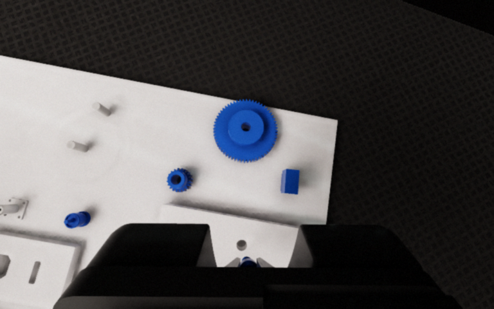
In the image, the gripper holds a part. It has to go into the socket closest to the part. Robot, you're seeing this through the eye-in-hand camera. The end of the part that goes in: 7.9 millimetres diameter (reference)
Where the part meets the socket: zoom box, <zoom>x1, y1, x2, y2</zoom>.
<zoom>200, 200, 300, 300</zoom>
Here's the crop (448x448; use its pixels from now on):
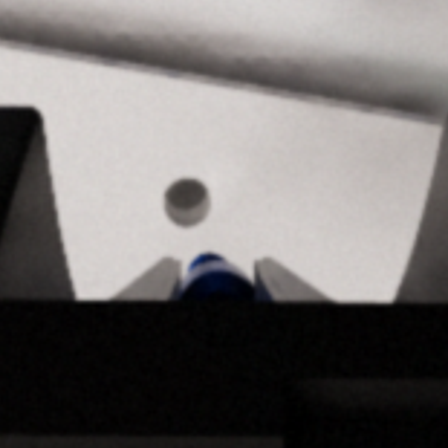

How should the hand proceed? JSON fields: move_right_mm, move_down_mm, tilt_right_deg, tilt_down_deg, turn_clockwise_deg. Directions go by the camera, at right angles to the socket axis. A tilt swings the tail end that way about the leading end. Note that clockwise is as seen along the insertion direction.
{"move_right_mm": -2.8, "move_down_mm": -6.1, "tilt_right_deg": 0, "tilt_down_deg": 5, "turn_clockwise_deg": 0}

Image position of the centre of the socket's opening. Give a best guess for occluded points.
(187, 202)

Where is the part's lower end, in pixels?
(209, 277)

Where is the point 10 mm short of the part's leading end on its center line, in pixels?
(212, 290)

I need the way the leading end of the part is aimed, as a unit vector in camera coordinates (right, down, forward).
[-0.05, 0.26, 0.97]

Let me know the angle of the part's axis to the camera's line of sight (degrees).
11

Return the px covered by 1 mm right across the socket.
5.2

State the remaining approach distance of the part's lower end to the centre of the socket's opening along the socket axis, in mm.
Unclear when looking along the axis: about 12 to 34 mm. A side view would settle it.

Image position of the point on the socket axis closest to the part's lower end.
(192, 239)
